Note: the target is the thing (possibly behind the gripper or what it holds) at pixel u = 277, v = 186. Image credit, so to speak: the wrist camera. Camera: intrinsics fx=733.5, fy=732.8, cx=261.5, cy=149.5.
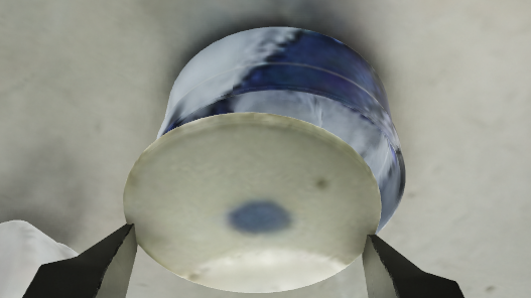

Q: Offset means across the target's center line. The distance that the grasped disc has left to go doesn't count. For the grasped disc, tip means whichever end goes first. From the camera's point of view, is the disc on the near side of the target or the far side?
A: The near side.

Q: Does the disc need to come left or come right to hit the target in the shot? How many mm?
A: Right, 5.8 mm

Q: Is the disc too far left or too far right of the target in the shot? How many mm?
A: Left, 5.8 mm
